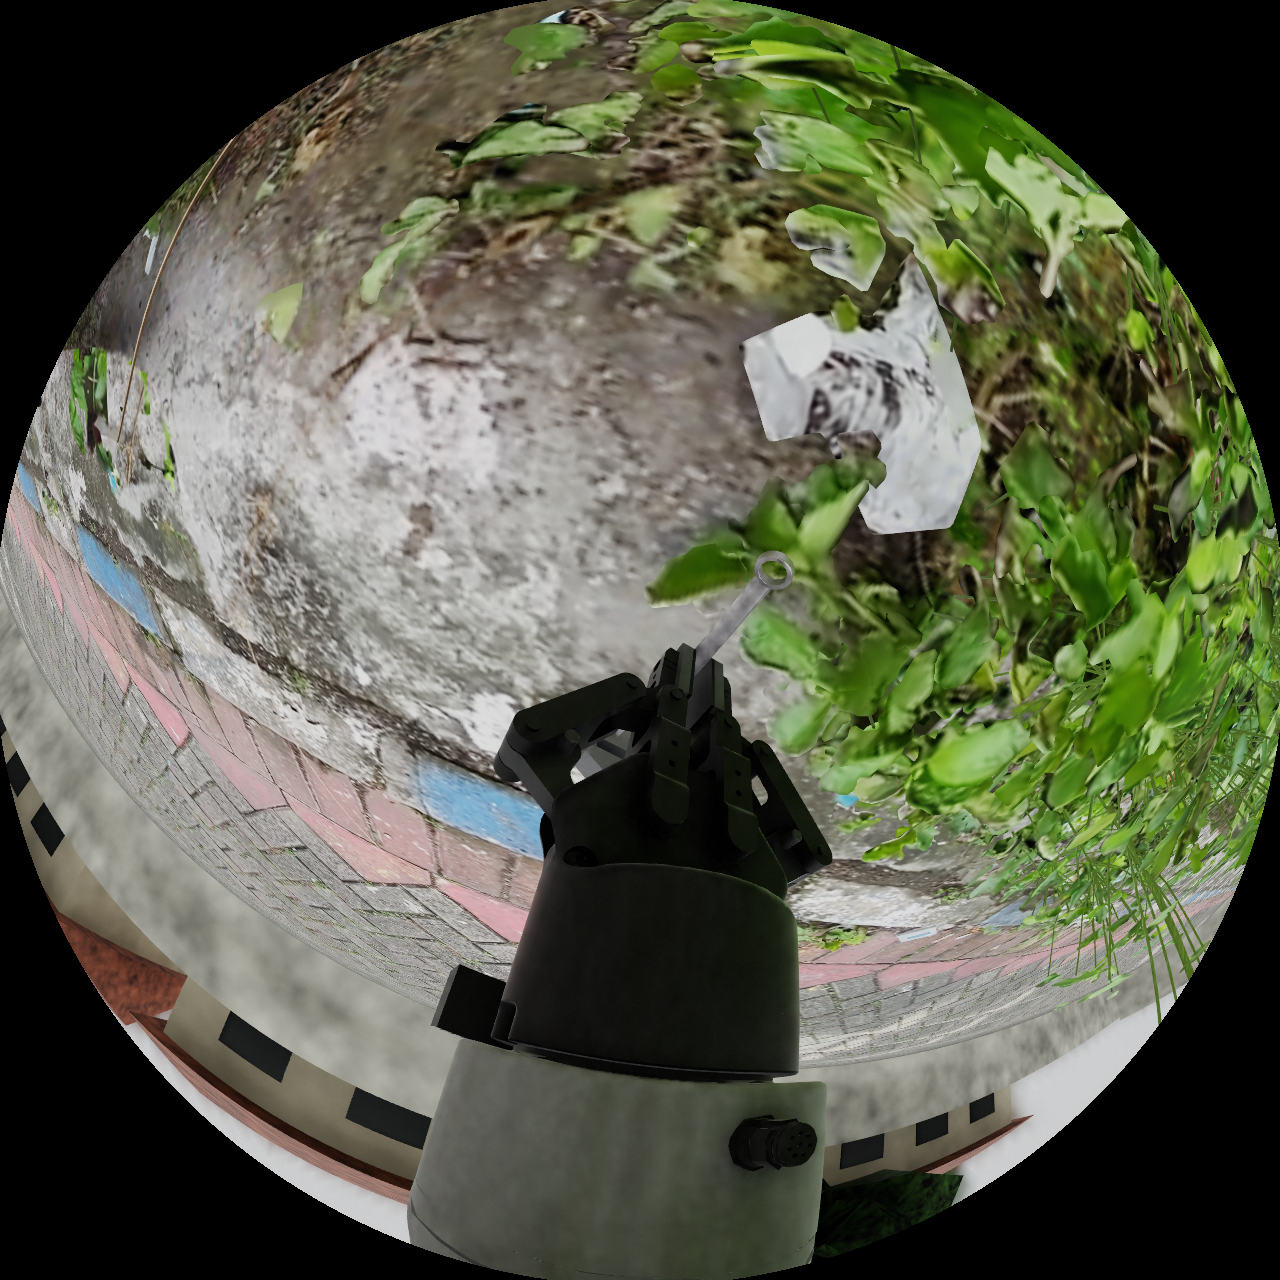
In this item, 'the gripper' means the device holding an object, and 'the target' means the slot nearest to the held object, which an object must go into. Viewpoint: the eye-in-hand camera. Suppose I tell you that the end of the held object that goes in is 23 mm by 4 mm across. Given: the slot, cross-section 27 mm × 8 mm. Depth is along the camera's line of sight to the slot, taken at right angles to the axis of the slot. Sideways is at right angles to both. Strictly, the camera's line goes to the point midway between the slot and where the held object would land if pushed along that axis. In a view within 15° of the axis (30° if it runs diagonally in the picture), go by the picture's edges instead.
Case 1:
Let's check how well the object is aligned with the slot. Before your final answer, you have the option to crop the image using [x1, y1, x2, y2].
[570, 690, 670, 790]
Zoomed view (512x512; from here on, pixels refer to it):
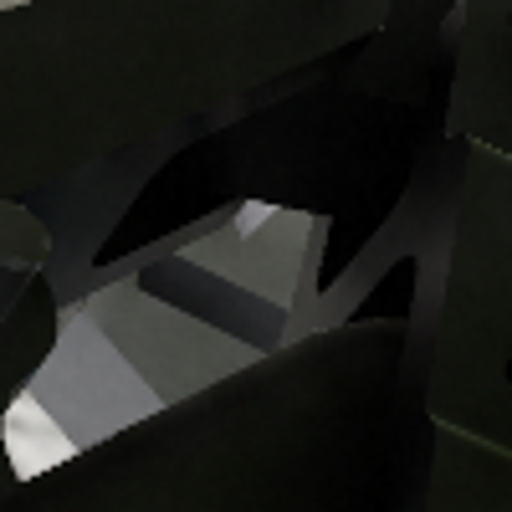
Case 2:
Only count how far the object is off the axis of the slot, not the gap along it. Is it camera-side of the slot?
Yes.
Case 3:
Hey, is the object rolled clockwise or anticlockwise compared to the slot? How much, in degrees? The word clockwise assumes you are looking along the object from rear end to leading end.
clockwise, 10.5°
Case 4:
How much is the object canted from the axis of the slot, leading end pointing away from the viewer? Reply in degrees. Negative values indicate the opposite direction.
5.3
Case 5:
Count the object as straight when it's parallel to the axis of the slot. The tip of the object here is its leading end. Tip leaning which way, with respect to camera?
Away from the camera.
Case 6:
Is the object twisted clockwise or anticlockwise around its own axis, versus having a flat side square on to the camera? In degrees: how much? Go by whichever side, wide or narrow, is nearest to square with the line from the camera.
anticlockwise, 10.5°
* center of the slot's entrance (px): (238, 312)
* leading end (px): (288, 257)
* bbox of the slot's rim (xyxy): [134, 240, 338, 383]
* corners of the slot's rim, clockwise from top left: (148, 240), (338, 335), (327, 383), (134, 287)
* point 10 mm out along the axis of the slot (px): (276, 270)
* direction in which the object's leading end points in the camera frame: [-0.45, 0.64, 0.63]
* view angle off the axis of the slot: 43.4°
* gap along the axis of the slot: 15 mm
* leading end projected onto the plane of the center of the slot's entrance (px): (229, 322)
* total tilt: 5.3°
